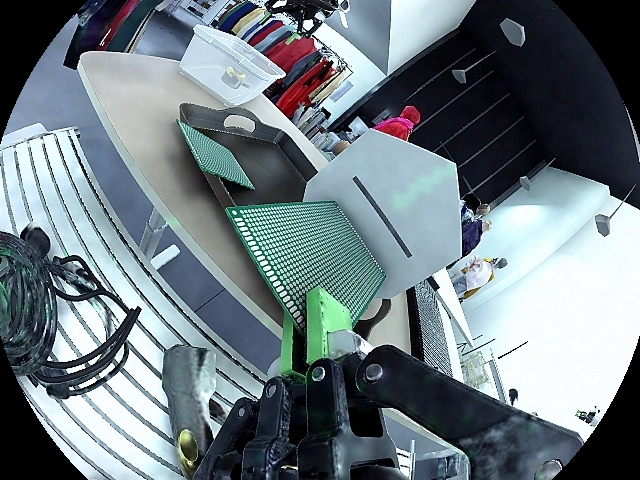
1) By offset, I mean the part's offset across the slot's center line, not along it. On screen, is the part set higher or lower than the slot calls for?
lower
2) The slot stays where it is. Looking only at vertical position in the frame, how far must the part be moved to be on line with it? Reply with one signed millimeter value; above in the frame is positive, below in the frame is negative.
+20 mm
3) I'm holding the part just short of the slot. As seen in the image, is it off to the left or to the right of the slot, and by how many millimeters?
To the left, 18 mm
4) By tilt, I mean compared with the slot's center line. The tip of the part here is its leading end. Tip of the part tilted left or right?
Right
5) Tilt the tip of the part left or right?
Left
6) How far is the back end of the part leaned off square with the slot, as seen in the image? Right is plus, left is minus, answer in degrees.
-4°
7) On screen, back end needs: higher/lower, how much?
Lower, 2°
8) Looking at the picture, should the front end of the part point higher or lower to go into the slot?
higher
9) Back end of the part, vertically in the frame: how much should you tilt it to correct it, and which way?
2°, down
